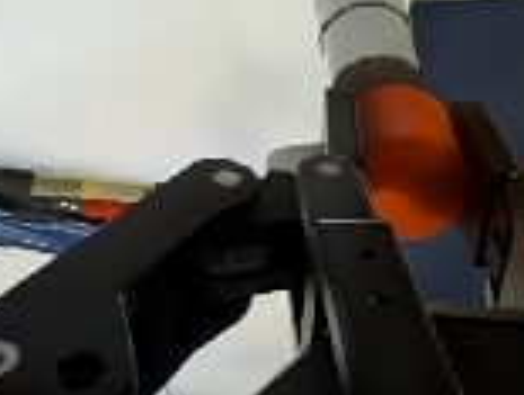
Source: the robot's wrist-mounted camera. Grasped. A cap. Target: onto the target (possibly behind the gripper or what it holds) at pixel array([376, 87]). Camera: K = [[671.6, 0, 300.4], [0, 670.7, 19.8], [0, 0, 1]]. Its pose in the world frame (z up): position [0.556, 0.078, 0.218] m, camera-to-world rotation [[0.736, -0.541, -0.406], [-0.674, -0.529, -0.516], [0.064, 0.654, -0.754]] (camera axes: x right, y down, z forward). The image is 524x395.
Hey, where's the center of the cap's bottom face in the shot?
[395, 133]

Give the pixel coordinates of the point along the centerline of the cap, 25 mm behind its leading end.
[407, 190]

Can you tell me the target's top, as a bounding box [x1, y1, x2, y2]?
[330, 54, 422, 118]

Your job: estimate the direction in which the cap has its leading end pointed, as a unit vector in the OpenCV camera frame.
[0.02, -0.33, 0.94]

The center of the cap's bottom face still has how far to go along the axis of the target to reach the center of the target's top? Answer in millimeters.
11 mm

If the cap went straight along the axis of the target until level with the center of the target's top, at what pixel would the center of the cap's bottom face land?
[388, 101]

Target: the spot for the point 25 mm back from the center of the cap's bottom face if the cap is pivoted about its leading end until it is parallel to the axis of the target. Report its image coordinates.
[414, 220]

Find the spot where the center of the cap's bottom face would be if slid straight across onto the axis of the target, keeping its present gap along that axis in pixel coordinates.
[383, 120]

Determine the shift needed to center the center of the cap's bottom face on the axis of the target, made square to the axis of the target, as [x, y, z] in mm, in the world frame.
[1.1, 6.4, 0.0]

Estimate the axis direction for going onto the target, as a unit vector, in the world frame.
[0.00, 0.00, -1.00]

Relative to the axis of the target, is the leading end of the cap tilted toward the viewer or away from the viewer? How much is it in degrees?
Away, 22°

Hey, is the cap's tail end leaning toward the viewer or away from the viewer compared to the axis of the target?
Toward

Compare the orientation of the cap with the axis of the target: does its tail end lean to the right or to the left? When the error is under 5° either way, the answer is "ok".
ok

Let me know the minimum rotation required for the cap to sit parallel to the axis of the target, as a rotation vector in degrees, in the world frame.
[19, -11, 0]

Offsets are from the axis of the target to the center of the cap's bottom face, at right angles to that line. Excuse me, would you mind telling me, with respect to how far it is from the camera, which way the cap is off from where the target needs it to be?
Too far from the camera

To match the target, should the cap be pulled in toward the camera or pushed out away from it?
Pulled in
